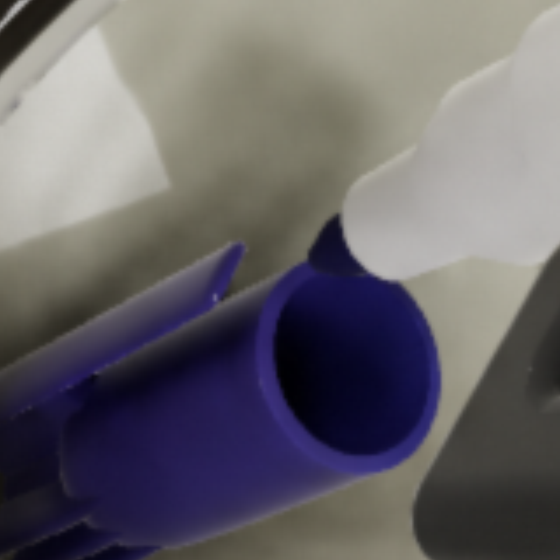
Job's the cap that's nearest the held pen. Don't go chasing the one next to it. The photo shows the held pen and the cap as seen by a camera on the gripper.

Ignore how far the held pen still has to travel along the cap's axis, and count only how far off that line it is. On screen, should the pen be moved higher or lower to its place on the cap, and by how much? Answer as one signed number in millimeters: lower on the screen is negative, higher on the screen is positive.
-7.3 mm
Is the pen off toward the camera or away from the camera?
toward the camera
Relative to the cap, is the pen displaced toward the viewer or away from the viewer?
Toward the viewer
